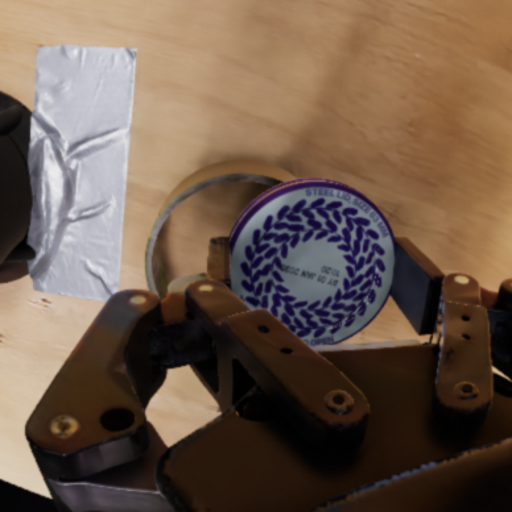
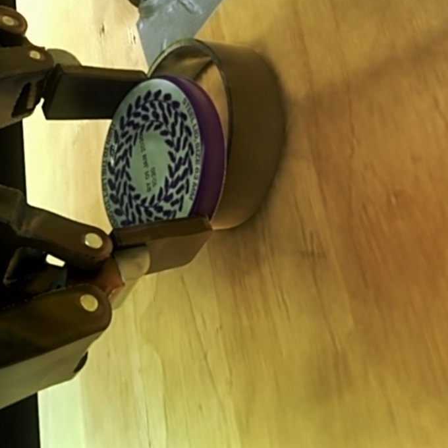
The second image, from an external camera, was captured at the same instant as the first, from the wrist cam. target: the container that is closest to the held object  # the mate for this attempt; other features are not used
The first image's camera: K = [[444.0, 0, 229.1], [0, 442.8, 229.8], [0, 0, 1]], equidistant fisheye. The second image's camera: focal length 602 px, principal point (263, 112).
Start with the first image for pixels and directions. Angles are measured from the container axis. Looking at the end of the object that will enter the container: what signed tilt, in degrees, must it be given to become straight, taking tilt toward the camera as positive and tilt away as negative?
4°
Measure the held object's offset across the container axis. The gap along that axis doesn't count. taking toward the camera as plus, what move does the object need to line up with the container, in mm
-5.6 mm
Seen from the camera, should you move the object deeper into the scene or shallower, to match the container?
Deeper
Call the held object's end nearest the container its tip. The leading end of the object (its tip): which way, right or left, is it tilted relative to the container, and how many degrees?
Left, 3°
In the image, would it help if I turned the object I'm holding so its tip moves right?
Yes
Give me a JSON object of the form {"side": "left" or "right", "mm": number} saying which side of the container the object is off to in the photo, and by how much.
{"side": "right", "mm": 27.9}
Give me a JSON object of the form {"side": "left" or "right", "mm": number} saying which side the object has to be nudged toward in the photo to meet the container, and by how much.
{"side": "left", "mm": 27.9}
